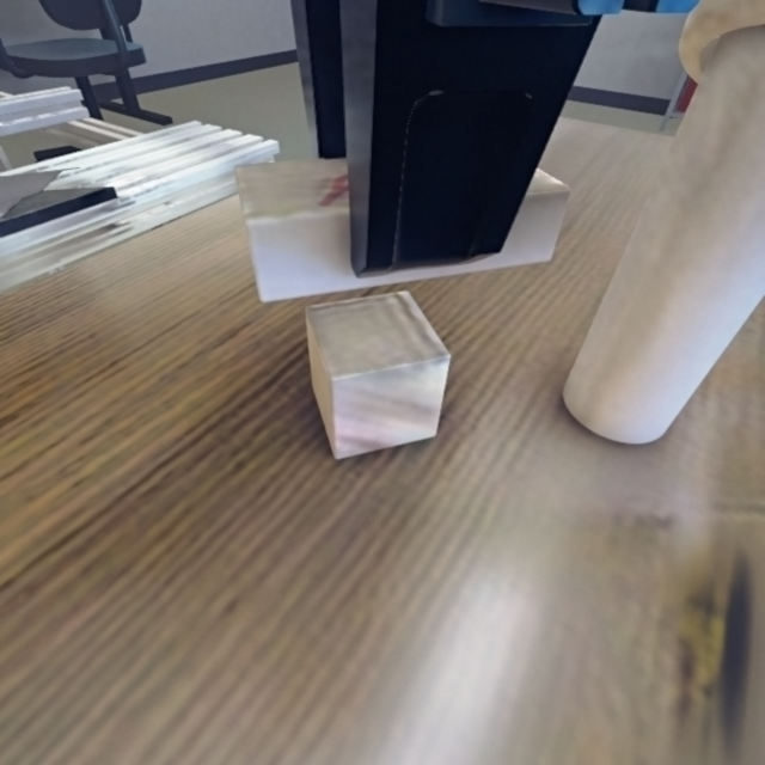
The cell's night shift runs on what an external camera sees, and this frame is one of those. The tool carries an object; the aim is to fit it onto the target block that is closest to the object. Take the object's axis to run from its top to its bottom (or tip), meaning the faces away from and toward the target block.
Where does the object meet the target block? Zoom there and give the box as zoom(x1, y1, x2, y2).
zoom(140, 80, 580, 520)
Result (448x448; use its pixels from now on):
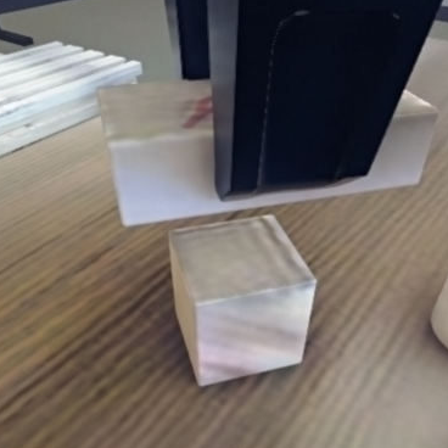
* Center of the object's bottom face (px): [259, 171]
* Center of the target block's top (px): [238, 253]
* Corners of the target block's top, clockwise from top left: [166, 228], [274, 212], [318, 280], [192, 305]
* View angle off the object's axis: 64.1°
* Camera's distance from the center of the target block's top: 10.8 cm
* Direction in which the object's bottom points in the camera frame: [-0.02, 0.74, 0.68]
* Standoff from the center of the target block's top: 19 mm
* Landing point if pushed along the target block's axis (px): [255, 246]

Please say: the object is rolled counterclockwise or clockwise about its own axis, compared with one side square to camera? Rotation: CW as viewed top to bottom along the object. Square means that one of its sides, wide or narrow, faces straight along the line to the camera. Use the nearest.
Counterclockwise

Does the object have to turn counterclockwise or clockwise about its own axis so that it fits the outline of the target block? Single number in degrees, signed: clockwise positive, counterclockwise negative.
-0.5

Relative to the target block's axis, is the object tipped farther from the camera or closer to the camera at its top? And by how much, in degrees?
Farther, 1.5°

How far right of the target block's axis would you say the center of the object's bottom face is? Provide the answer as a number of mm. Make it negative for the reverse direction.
4

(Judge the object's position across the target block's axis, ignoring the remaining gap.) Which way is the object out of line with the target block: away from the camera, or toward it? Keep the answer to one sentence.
It is out of line away from the camera.

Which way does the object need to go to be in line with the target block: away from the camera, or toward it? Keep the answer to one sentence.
It needs to go toward the camera.
